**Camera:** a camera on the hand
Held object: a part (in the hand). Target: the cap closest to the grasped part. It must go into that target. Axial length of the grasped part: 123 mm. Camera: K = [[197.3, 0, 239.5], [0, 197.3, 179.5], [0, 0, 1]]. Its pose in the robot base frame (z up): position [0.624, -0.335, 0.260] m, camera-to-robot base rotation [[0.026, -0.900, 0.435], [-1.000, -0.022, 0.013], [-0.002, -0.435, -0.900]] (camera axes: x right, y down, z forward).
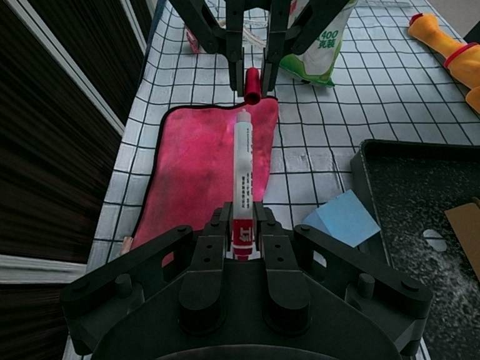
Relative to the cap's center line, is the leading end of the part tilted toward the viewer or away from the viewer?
toward
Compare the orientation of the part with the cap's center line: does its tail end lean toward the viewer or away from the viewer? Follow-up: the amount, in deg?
16° away
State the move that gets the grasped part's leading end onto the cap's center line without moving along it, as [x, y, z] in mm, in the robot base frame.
[0.0, -8.2, -8.4]
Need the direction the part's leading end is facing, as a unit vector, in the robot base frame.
[0.96, 0.02, 0.27]
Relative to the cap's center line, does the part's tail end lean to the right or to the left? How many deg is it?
1° right
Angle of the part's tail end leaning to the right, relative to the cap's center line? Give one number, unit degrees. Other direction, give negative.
1
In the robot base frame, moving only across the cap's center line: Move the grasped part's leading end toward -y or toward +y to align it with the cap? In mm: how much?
8.2 mm -y
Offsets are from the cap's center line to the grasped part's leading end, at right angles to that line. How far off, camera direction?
8.6 mm too close to the camera.
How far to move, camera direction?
8.6 mm away from the camera.
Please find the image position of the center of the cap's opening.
(252, 98)
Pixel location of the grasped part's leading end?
(243, 108)
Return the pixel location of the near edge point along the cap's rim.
(252, 92)
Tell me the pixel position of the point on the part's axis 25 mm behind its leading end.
(243, 136)
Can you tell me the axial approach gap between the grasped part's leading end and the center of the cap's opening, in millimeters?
21.3
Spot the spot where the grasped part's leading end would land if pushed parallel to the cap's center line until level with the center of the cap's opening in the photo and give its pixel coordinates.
(243, 91)
